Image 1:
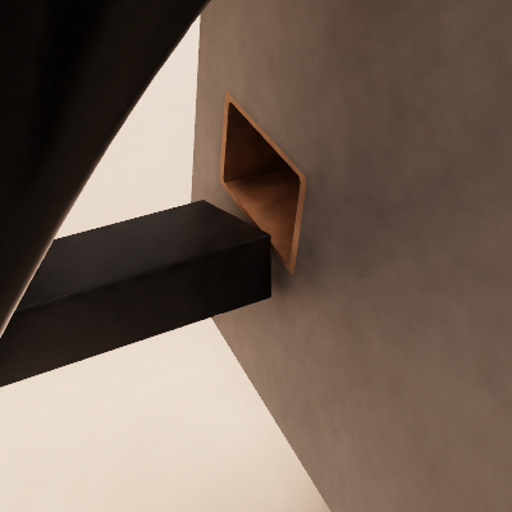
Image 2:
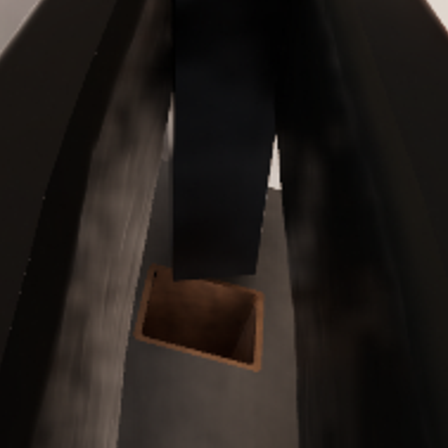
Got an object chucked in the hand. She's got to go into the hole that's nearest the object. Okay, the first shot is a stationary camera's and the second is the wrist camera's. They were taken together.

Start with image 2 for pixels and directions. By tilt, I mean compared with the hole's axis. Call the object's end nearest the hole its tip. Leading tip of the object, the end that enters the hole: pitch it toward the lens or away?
Toward the lens
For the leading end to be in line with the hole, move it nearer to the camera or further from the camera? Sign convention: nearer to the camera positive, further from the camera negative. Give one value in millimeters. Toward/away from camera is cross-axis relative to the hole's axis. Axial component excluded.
8
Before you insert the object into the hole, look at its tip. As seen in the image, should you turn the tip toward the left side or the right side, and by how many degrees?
The left side, 9 degrees
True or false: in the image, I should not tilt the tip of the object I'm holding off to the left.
False
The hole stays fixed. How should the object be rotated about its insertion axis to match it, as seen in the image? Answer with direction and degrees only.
clockwise 15 degrees
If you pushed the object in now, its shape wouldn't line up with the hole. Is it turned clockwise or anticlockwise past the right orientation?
It's turned anticlockwise past it.
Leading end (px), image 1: [237, 246]
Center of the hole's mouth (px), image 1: [258, 179]
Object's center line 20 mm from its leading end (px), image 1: [63, 297]
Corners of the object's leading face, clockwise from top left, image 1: [203, 198], [273, 233], [273, 298], [205, 256]
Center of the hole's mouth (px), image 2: [202, 314]
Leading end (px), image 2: [211, 256]
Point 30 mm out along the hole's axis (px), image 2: [256, 163]
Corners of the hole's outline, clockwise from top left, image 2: [155, 267], [257, 294], [253, 365], [140, 335]
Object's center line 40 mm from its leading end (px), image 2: [225, 44]
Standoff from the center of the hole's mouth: 2 mm
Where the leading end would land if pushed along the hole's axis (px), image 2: [209, 263]
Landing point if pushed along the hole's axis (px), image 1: [251, 242]
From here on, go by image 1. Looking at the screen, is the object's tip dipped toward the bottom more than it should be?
No
